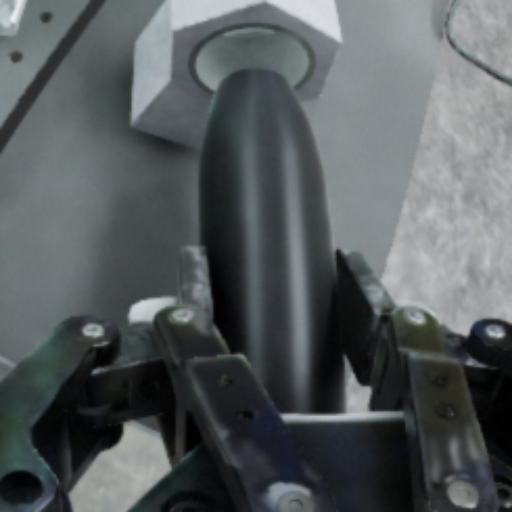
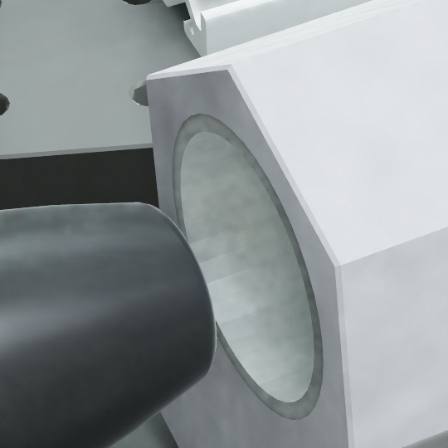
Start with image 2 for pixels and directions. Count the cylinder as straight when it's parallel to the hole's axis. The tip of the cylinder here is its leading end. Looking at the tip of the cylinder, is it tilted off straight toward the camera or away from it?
Away
